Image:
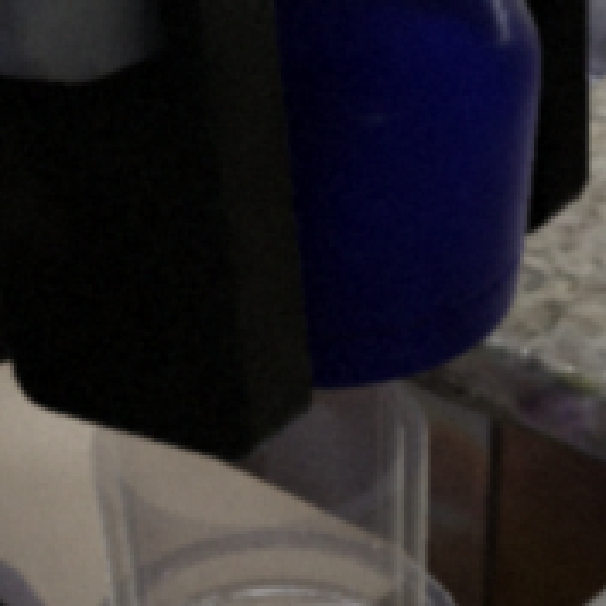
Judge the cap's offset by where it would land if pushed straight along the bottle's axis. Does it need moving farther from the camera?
No.
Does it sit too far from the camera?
Yes.
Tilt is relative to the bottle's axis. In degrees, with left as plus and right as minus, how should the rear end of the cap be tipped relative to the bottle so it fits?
+4°
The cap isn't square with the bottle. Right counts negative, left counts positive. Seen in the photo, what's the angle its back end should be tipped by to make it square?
4°
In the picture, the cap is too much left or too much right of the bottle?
Too much right
